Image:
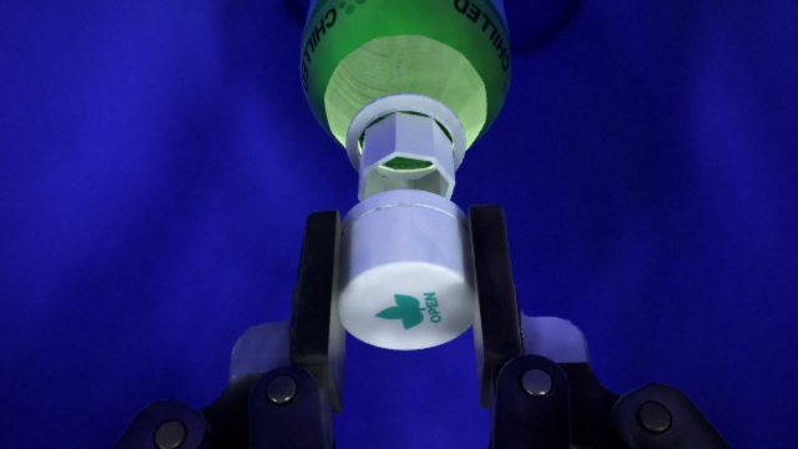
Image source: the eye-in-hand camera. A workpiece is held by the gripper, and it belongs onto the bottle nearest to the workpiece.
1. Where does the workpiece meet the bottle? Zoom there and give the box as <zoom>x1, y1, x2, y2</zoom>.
<zoom>260, 30, 540, 310</zoom>
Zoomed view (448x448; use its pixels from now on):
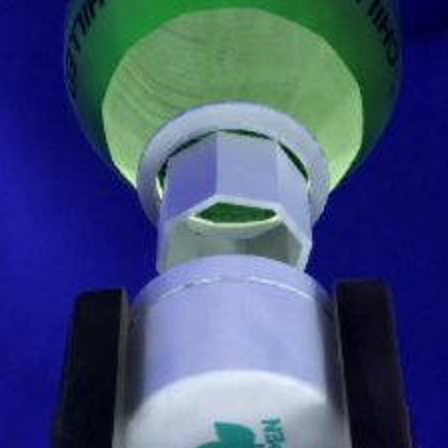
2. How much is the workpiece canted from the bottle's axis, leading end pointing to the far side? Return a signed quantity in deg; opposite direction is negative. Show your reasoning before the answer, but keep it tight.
Leading end at (232, 329)
10 mm back along its center line: (234, 384)
If it were straight, that would be at (232, 380)
The difference has a component of 4.2 px to the far side
At about 5.24 px/mm, that's 4.2 / 5.24 = 0.8 mm
Its back end leans asin(0.8 / 10) = 5° that way, so its leading end points to the near side
Answer: -5
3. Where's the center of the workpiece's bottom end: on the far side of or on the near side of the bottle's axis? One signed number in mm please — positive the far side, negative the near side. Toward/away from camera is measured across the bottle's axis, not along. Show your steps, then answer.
Leading end at (232, 329), bottle at (233, 256)
Gap along the axis ≈ 21.2 mm
Pushed straight on, it lands at (231, 234)
Its miss has a component of 22.0 px to the near side
Scale that way ≈ 5.04 px/mm
Offset = 22.0 / 5.04 = 4.4 mm
Answer: -4.4
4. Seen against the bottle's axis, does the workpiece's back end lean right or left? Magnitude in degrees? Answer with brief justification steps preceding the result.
Leading end at (232, 329)
10 mm back along its center line: (234, 384)
If it were straight, that would be at (232, 380)
The difference has a component of 1.4 px right
At about 7.53 px/mm, that's 1.4 / 7.53 = 0.2 mm
Its back end leans asin(0.2 / 10) = 1° that way, so its leading end points left
Answer: right, 1 deg
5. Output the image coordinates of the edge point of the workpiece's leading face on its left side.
(124, 331)
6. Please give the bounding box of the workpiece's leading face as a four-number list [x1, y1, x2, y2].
[125, 252, 338, 396]
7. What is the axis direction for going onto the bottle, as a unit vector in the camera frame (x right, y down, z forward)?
[0.00, -0.67, 0.74]
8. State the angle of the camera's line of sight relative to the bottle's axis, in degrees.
39 deg
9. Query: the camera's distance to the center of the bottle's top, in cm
17.9 cm
